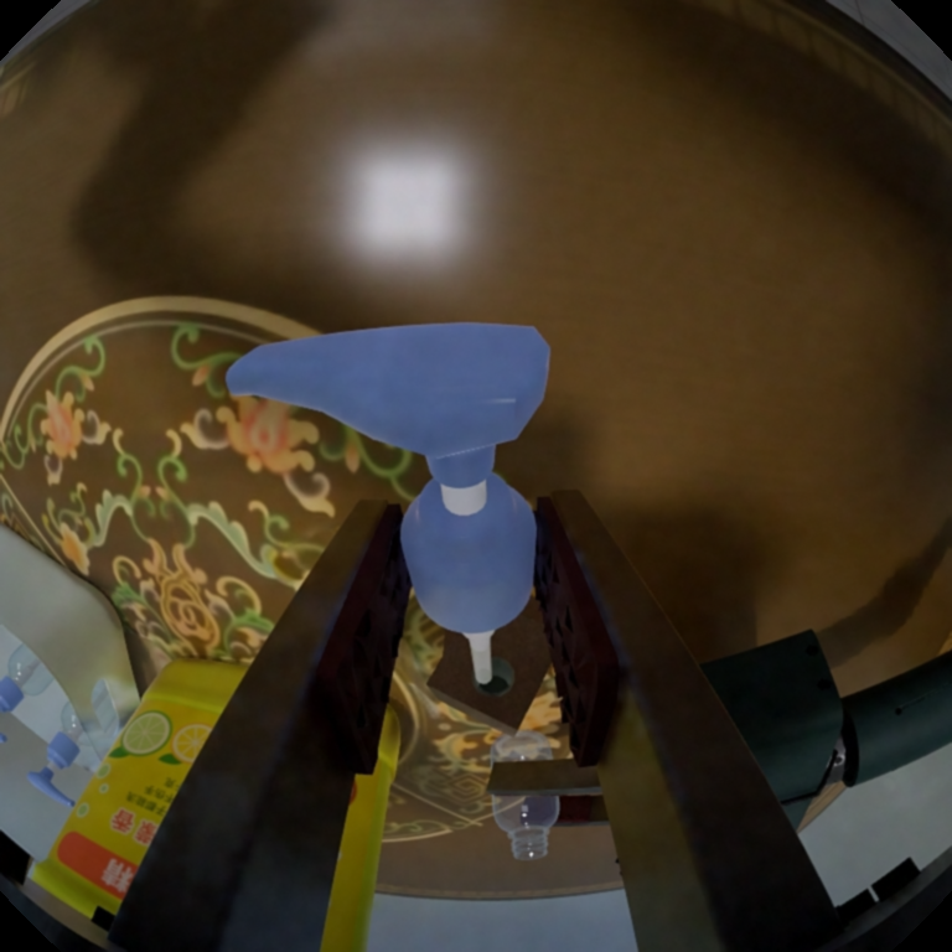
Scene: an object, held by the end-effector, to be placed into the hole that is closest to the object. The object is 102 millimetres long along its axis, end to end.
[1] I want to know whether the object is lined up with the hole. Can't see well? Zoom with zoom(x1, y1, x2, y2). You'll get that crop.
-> zoom(440, 620, 570, 750)
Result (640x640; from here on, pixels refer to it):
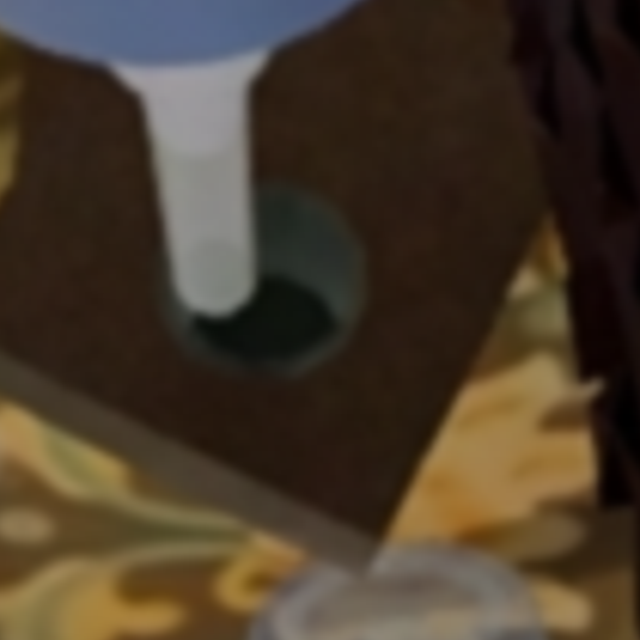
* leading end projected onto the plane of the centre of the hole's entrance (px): [215, 279]

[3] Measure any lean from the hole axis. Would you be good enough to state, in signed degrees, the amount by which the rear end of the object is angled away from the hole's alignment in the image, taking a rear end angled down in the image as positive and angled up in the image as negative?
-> -4.8°

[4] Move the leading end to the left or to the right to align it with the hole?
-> right

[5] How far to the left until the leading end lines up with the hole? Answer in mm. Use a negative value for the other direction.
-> -2.7
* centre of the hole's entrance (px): [261, 279]
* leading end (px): [215, 276]
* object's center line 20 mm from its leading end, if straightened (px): [203, 194]
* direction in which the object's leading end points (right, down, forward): [0.05, 0.68, 0.73]

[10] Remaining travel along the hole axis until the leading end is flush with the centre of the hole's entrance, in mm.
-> Hard to tell when looking along the axis: roughly 0 to 5 mm. A side view would settle it.

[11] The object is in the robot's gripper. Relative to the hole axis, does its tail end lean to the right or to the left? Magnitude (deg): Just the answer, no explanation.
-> 0.1 deg left
